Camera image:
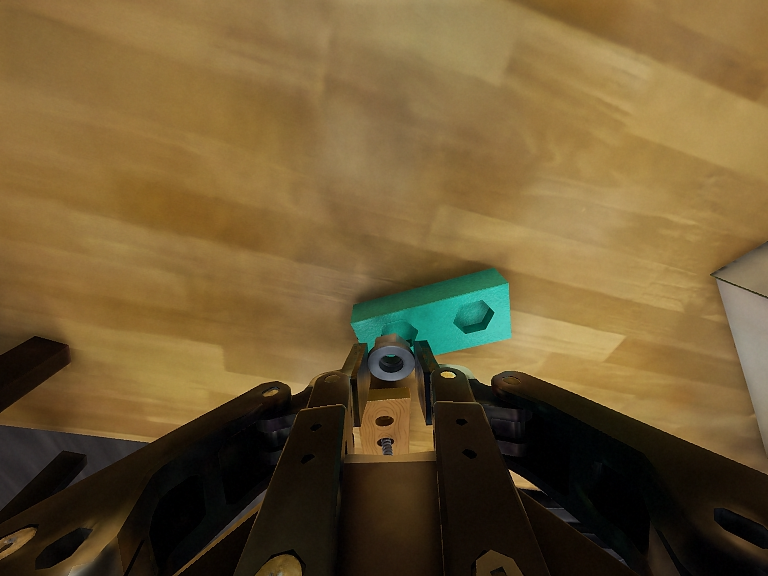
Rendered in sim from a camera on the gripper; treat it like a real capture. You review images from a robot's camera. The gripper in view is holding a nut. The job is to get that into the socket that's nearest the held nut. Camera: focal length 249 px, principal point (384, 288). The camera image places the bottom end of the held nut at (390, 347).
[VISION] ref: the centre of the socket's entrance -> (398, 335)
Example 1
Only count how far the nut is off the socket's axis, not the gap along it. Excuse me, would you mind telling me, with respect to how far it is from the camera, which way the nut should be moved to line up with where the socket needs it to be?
Farther from the camera
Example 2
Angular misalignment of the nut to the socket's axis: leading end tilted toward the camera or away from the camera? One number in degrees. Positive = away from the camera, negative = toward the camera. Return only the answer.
1
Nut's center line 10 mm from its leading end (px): (391, 361)
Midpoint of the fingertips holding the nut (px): (391, 359)
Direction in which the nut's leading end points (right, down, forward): [0.00, -0.48, 0.88]
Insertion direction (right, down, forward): [-0.02, -0.49, 0.87]
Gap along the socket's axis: 18 mm
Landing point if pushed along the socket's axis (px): (389, 327)
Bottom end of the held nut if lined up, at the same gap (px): (400, 356)
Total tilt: 1°
